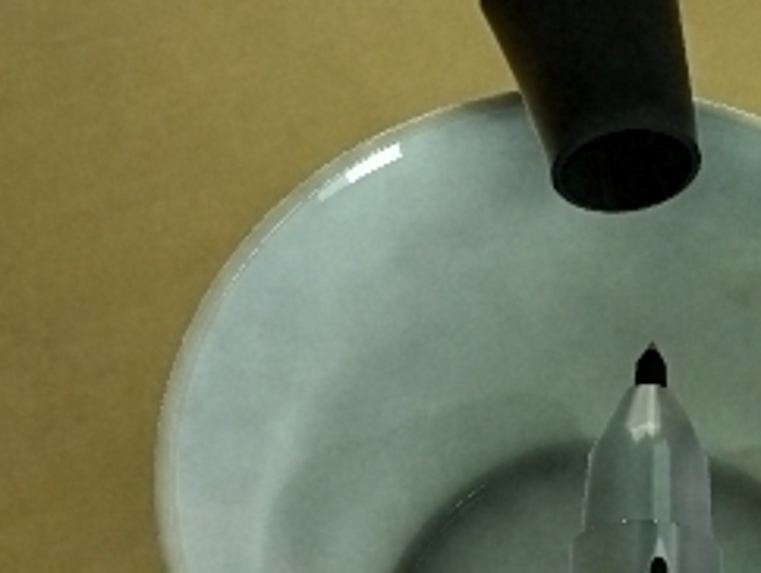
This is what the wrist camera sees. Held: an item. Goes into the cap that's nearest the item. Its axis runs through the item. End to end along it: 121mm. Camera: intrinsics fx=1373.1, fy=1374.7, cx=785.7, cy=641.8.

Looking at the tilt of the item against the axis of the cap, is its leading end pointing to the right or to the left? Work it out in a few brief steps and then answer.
Leading end at (652, 340)
20 mm back along its center line: (647, 514)
If it were straight, that would be at (681, 517)
The difference has a component of 33.0 px to the left
At about 9.97 px/mm, that's 33.0 / 9.97 = 3.3 mm
Its tail end leans asin(3.3 / 20) = 9° that way, so its leading end points to the right
Final answer: Right
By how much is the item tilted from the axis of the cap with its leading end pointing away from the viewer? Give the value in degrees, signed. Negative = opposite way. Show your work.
If it were straight, the item would be seen about 62° from end-on
It's seen about 58° from end-on
Its tail end leans 62 - 58 = 4° toward the viewer, so its leading end points away from the viewer
Final answer: 4
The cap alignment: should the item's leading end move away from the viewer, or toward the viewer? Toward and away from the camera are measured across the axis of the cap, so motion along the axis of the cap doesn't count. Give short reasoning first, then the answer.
Leading end at (652, 340), cap at (627, 170)
Gap along the axis ≈ 18.7 mm
Pushed straight in, it lands at (626, 185)
Its miss has a component of 14.8 px away from the viewer
Scale that way ≈ 5.54 px/mm
Offset = 14.8 / 5.54 = 2.7 mm
Final answer: Toward
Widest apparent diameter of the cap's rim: 132 px
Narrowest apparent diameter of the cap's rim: 77 px
